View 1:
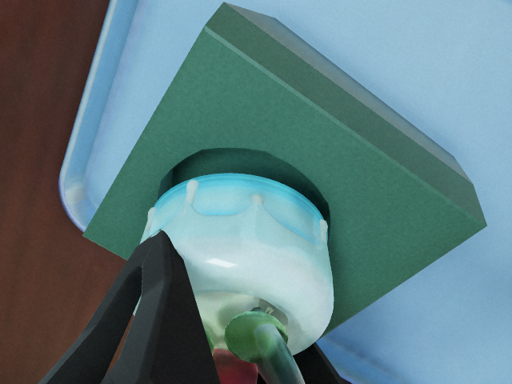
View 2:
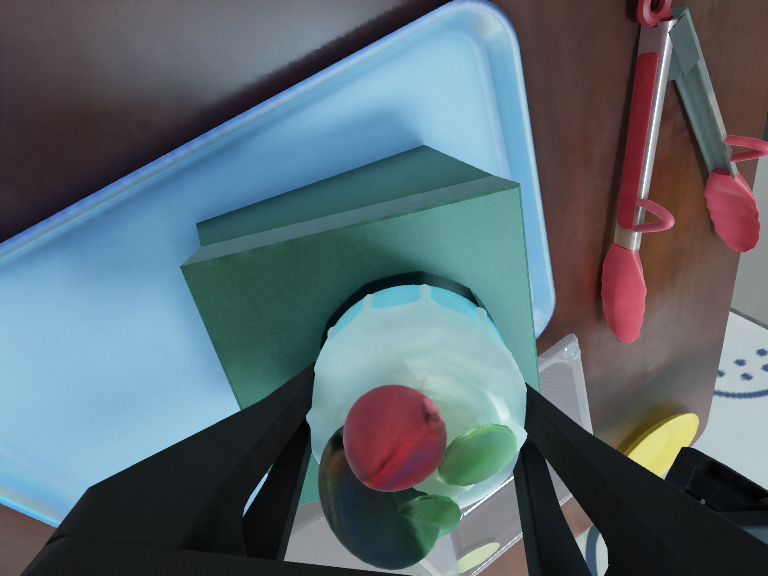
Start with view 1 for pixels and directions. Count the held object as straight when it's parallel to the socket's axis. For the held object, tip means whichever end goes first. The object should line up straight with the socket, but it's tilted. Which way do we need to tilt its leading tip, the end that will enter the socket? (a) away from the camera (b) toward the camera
a

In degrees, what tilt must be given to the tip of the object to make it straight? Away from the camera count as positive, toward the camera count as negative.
+6°

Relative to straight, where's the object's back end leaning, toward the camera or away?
It's leaning away from the camera.

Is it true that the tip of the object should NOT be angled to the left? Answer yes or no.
yes
